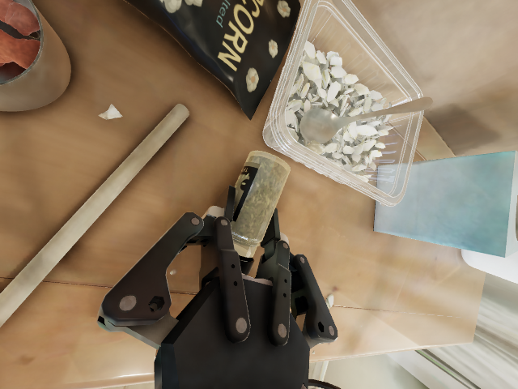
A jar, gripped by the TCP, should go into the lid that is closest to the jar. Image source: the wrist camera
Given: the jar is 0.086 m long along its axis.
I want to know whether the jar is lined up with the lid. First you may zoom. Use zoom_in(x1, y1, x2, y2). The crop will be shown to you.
zoom_in(160, 130, 300, 270)
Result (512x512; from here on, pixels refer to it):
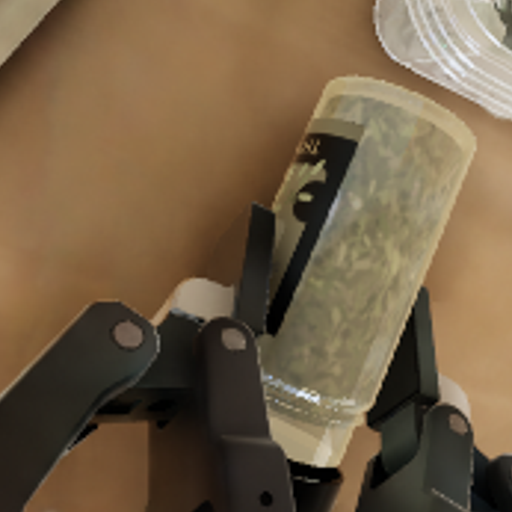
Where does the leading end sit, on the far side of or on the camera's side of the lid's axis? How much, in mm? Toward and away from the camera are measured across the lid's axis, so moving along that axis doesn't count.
Hard to tell from this view: somewhere between 12.0 mm to the camera's side and 2.0 mm to the far side. A closer look or another angle would help.
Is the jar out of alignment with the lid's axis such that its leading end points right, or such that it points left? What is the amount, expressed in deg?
1° left
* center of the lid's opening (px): (261, 443)
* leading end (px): (268, 431)
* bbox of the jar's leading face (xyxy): [195, 399, 340, 467]
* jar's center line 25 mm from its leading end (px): (309, 335)
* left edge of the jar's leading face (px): (196, 401)
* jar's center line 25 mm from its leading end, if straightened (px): (307, 334)
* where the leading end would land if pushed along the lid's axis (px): (262, 447)
